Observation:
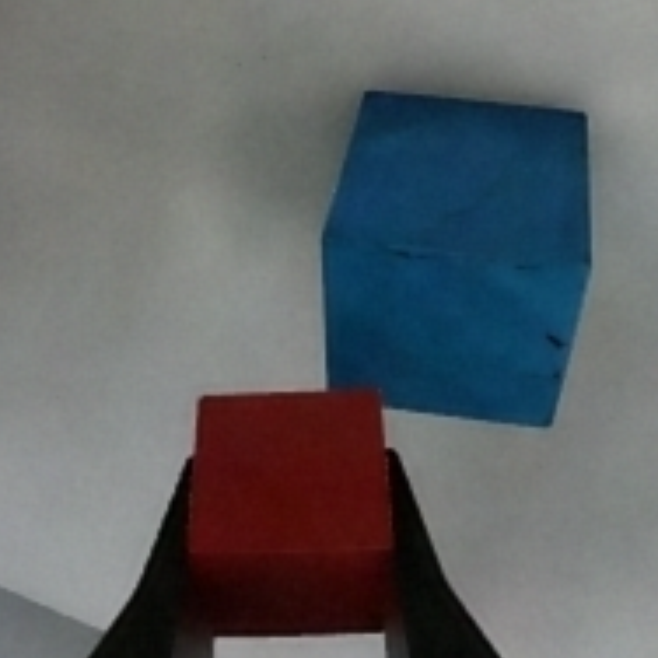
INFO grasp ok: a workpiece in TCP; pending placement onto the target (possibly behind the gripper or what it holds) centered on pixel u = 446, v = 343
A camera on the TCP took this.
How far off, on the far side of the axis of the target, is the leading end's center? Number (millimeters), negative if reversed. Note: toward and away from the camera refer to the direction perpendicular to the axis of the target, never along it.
-7.5
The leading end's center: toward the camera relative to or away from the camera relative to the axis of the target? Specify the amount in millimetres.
7.5 mm toward
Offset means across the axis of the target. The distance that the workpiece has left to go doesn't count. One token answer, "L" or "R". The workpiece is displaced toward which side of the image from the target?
L
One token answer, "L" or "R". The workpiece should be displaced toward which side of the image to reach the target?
R
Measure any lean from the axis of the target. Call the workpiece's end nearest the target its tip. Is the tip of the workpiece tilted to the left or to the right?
The tip is tilted to the left.
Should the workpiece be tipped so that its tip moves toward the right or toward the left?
Its tip should move toward the right.
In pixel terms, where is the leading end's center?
(293, 444)
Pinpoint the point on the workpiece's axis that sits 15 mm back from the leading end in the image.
(294, 521)
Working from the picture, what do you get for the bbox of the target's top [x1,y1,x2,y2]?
[317, 235, 593, 432]
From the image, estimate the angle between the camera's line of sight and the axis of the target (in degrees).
49
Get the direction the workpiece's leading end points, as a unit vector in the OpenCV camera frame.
[0.00, -0.68, 0.73]
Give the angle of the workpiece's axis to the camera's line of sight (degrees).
55
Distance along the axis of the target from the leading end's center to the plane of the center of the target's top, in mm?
35.7 mm
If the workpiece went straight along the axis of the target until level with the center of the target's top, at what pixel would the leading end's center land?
(334, 293)
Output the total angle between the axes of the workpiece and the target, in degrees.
14
